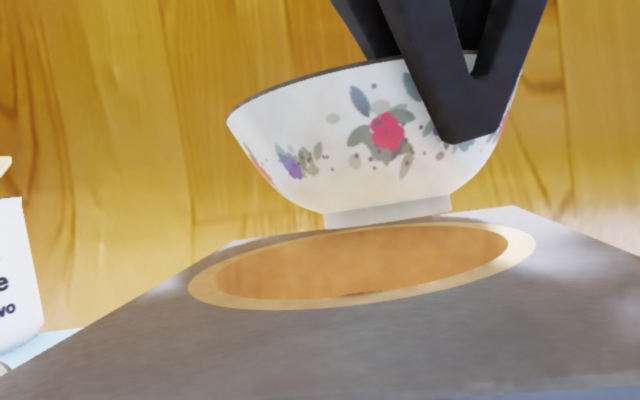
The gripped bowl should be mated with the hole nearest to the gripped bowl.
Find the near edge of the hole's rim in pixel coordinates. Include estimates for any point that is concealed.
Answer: [353, 295]
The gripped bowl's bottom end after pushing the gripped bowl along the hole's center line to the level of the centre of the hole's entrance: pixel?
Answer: [389, 236]
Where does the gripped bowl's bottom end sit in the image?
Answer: [387, 219]
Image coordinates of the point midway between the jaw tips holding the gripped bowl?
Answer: [456, 138]
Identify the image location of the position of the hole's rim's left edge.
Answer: [219, 271]
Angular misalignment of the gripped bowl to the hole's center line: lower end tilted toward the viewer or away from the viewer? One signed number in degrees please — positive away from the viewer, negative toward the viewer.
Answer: -6
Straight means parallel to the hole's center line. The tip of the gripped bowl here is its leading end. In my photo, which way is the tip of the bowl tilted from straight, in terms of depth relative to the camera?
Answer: Toward the camera
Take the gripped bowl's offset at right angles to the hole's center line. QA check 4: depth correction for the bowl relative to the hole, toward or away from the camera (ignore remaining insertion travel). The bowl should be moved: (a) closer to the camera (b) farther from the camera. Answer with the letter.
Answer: a
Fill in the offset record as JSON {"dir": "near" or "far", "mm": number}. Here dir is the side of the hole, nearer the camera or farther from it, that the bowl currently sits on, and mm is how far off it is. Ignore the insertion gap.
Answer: {"dir": "far", "mm": 20.0}
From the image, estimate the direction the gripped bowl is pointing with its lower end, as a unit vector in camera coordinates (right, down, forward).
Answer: [0.15, 0.99, -0.02]
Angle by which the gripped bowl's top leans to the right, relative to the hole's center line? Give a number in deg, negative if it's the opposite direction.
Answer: -1
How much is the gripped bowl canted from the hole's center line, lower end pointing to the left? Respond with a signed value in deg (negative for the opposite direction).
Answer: -1
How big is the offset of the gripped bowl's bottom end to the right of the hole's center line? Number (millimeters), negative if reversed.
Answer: 10.5
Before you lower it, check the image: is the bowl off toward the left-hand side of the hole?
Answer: No
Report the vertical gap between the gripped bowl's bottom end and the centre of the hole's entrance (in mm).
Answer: 5.6
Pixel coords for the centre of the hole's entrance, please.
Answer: [356, 253]
